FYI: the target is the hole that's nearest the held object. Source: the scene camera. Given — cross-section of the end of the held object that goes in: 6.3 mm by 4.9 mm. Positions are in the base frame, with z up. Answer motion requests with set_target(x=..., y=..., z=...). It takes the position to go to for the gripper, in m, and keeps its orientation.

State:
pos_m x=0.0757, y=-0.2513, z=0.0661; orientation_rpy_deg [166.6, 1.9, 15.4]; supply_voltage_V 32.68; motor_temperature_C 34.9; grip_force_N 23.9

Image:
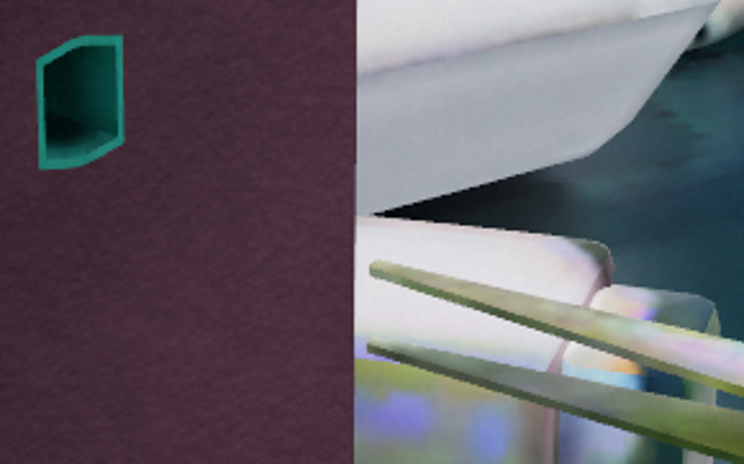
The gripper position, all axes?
x=0.0757, y=-0.2513, z=0.0661
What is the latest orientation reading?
[166.6, 1.9, 15.4]
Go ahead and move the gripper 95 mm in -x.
set_target(x=-0.0193, y=-0.2513, z=0.0661)
